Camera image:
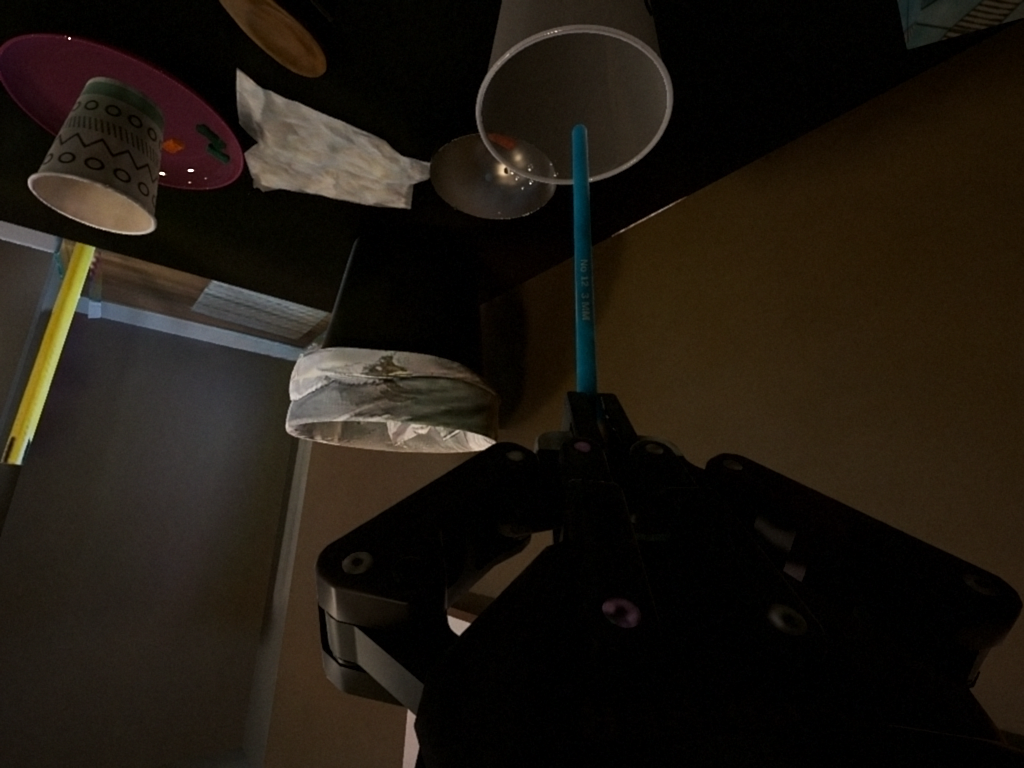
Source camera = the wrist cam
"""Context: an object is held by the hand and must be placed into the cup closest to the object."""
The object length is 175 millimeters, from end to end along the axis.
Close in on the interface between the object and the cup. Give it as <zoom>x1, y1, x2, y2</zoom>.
<zoom>390, 0, 810, 420</zoom>
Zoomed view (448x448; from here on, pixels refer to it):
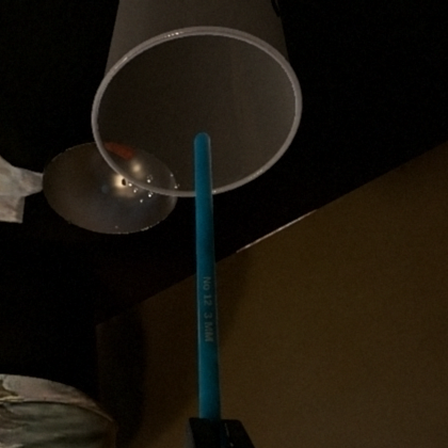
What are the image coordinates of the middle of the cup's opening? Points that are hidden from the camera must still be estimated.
[194, 129]
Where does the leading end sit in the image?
[202, 139]
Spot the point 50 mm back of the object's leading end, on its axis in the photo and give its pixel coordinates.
[204, 214]
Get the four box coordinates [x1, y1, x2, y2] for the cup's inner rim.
[97, 35, 296, 194]
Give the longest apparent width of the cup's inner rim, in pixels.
200 px
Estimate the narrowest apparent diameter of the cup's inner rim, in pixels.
157 px
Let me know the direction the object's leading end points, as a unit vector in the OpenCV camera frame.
[0.05, -0.89, 0.46]
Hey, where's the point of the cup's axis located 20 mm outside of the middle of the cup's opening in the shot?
[193, 164]
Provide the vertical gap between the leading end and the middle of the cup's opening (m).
0.0058 m
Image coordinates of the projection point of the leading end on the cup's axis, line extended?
[194, 139]
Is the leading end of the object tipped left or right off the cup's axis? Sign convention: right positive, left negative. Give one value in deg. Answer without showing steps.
-1
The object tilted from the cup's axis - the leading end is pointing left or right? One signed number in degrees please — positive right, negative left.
-1
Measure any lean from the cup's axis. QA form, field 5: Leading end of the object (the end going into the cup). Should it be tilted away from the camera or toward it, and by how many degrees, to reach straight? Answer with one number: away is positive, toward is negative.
-12°
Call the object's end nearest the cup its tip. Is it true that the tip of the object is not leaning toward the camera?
Yes
